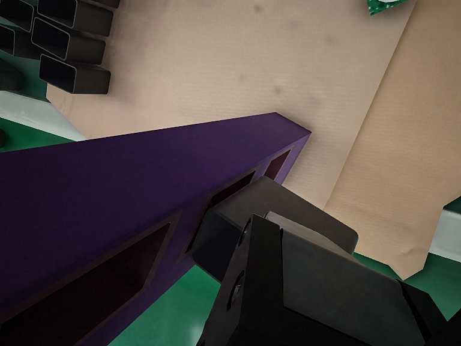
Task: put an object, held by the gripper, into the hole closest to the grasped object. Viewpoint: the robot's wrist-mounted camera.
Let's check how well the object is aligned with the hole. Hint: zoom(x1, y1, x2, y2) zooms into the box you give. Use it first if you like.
zoom(140, 130, 300, 290)
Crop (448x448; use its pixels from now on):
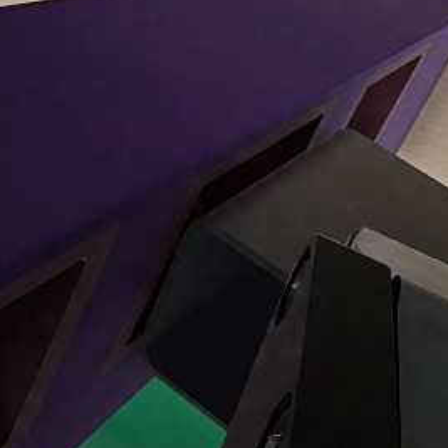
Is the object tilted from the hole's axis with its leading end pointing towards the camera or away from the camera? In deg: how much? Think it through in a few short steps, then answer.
If it were straight, the object would be seen about 79° from end-on
It's seen about 75° from end-on
Its rear end leans 79 - 75 = 4° towards the camera, so its leading end points away from the camera
=> Away, 4°
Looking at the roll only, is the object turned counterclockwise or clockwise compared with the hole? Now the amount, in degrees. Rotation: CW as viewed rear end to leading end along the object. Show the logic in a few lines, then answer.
Across its leading end, its midline runs from [219, 287] to [275, 162]
Matched to the hole, that would run from [215, 289] to [278, 160]
So it's rolled about 5° counterclockwise
=> Counterclockwise, 5°
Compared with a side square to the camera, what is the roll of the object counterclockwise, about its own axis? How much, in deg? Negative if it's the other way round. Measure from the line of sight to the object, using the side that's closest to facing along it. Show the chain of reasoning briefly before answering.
Across its leading end, its midline runs from [219, 287] to [275, 162]
Square to the camera, that would run from [200, 295] to [291, 160]
So it's rolled about 34° counterclockwise
=> +34
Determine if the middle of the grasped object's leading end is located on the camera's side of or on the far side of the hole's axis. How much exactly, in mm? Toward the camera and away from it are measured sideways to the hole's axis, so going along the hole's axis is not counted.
Camera's side, 5.0 mm
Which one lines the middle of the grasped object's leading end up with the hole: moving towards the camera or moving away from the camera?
Away
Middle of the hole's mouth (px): [236, 217]
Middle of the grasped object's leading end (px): [246, 227]
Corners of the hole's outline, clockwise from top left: [202, 186], [325, 112], [258, 238], [124, 348]
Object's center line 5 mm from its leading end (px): [270, 244]
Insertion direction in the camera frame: [-0.82, -0.52, 0.25]
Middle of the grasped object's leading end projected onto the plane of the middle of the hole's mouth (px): [229, 216]
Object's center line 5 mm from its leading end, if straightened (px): [271, 244]
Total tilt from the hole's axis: 4°
